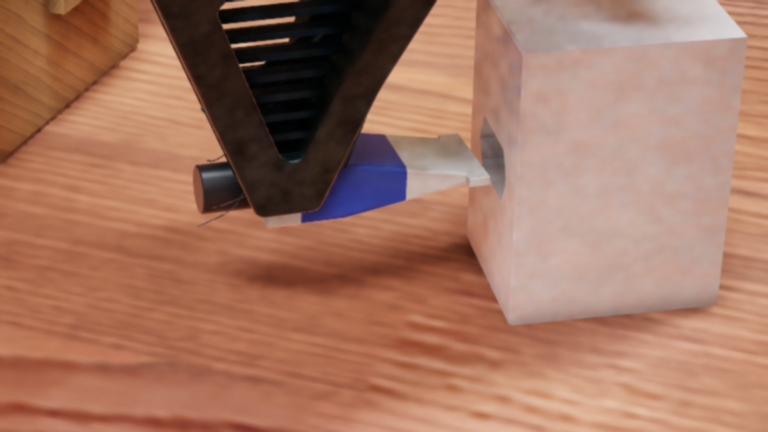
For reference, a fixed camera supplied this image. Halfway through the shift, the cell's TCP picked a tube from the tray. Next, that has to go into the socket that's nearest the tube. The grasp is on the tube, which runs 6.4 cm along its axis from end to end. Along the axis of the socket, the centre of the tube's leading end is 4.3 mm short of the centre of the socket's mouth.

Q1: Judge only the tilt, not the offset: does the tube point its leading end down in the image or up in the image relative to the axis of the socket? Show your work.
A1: Leading end at [474, 158]
50 mm back along its center line: [260, 182]
If it were straight, that would be at [256, 176]
The difference has a component of 6.5 px down in the image
At about 4.51 px/mm, that's 6.5 / 4.51 = 1.4 mm
Its back end leans asin(1.4 / 50) = 2° that way, so its leading end points up in the image
Final answer: Up
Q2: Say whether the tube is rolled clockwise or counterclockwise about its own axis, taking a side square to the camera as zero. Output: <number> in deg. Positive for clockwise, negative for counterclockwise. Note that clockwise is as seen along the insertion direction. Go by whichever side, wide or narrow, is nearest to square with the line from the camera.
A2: 29
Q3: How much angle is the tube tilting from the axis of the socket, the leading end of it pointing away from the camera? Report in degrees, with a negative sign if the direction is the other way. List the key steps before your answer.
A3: If it were straight, the tube would be seen about 77° from end-on
It's seen about 71° from end-on
Its back end leans 77 - 71 = 6° closer to the camera, so its leading end points farther from the camera
Final answer: 6
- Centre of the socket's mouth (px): [492, 157]
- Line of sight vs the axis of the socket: 76°
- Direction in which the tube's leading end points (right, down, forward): [0.95, -0.11, 0.28]
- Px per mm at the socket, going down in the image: 4.4
